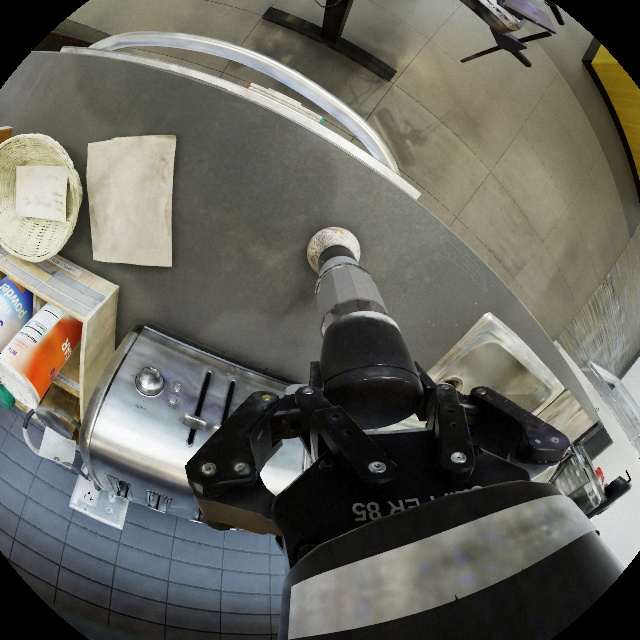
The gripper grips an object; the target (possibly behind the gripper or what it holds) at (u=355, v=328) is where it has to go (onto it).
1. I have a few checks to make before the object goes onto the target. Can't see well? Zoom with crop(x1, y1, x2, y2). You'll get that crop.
crop(260, 240, 470, 450)
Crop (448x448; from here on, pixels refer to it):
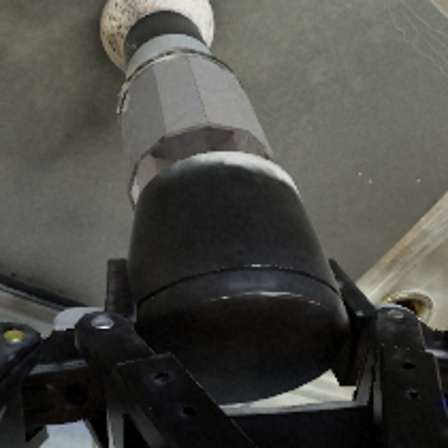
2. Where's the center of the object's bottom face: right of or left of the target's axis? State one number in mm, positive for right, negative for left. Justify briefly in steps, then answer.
Leading end at [217, 210], target at [204, 188]
Gap along the axis ≈ 12.2 mm
Pushed straight on, it lands at [210, 186]
Its miss has a component of 6.3 px right
Scale that way ≈ 3.11 px/mm
Offset = 6.3 / 3.11 = 2.0 mm
Final answer: 2.0
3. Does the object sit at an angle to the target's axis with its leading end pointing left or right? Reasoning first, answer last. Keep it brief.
Leading end at [217, 210]
50 mm back along its center line: [233, 357]
If it were straight, that would be at [251, 341]
The difference has a component of 21.1 px left
At about 4.04 px/mm, that's 21.1 / 4.04 = 5.2 mm
Its tail end leans asin(5.2 / 50) = 6° that way, so its leading end points right
Final answer: right
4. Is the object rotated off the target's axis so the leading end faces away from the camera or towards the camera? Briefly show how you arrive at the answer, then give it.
Leading end at [217, 210]
50 mm back along its center line: [233, 357]
If it were straight, that would be at [251, 341]
The difference has a component of 12.6 px away from the camera
At about 2.26 px/mm, that's 12.6 / 2.26 = 5.6 mm
Its tail end leans asin(5.6 / 50) = 6° that way, so its leading end points towards the camera
Final answer: towards
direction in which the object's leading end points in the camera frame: [0.01, -0.69, 0.72]
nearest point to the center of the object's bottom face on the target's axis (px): [210, 212]
